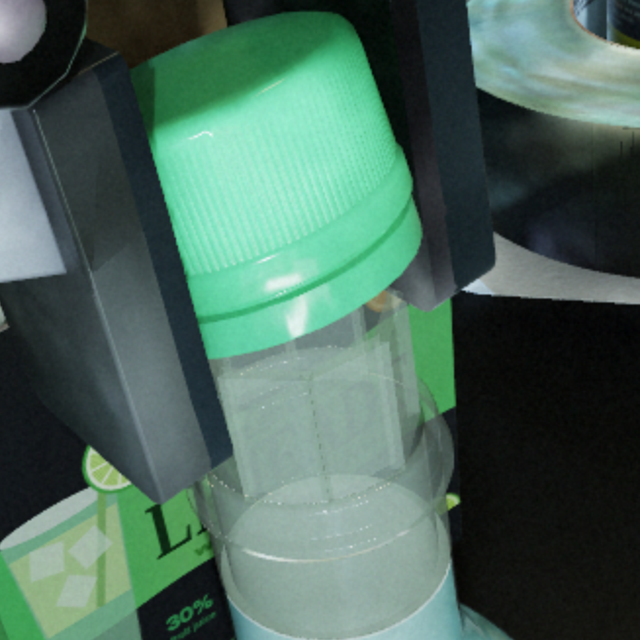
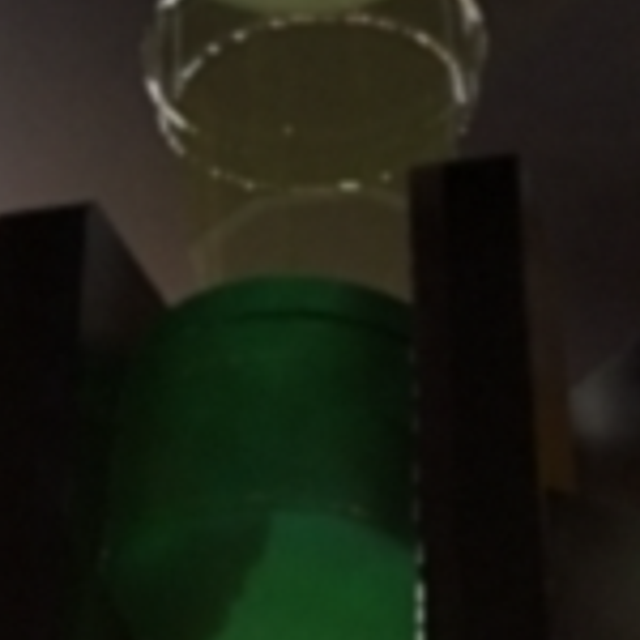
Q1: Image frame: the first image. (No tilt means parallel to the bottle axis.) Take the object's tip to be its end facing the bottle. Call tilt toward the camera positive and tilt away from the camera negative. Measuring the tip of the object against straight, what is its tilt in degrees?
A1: +10°
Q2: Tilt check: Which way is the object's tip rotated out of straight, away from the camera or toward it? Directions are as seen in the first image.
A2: The tip is rotated 10° toward the camera.
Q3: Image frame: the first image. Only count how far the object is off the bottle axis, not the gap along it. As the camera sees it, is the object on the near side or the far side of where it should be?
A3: the near side
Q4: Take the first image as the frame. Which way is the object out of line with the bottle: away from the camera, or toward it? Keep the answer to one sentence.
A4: It is out of line toward the camera.
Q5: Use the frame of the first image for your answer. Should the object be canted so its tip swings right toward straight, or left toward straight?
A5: Left
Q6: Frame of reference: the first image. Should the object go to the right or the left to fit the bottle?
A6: It should go to the right.
